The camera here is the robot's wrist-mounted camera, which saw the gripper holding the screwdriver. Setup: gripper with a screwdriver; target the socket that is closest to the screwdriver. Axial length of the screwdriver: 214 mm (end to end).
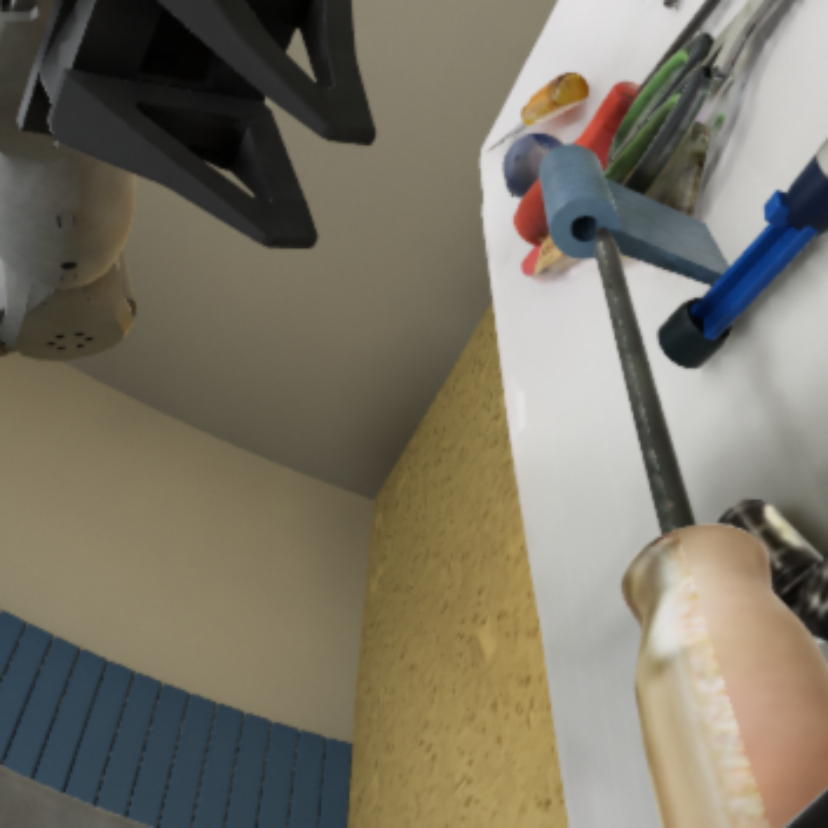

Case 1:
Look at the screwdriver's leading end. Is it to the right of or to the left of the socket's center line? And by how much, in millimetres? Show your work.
Leading end at [601, 231], socket at [585, 228]
Gap along the axis ≈ 0.4 mm
Pushed straight in, it lands at [601, 230]
Its miss has a component of 14.7 px to the right
Scale that way ≈ 3.63 px/mm
Offset = 14.7 / 3.63 = 4.0 mm
Answer: right, 4.0 mm
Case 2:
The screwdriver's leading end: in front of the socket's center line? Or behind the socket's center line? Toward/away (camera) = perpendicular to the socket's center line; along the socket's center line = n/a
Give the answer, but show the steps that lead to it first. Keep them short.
Leading end at [601, 231], socket at [585, 228]
Gap along the axis ≈ 0.4 mm
Pushed straight in, it lands at [601, 230]
Its miss has a component of 6.1 px away from the viewer
Scale that way ≈ 3.16 px/mm
Offset = 6.1 / 3.16 = 1.9 mm
Answer: behind
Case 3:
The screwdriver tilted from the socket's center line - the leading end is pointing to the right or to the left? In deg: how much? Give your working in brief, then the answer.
Leading end at [601, 231]
50 mm back along its center line: [629, 326]
If it were straight, that would be at [631, 328]
The difference has a component of 1.8 px to the left
At about 4.44 px/mm, that's 1.8 / 4.44 = 0.4 mm
Its back end leans asin(0.4 / 50) = 0° that way
Answer: 0 deg
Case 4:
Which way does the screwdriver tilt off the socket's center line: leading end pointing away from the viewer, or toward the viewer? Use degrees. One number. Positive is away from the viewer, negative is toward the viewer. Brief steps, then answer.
If it were straight, the screwdriver would be seen about 28° from end-on
It's seen about 27° from end-on
Its back end leans 28 - 27 = 1° toward the viewer, so its leading end points away from the viewer
Answer: 1
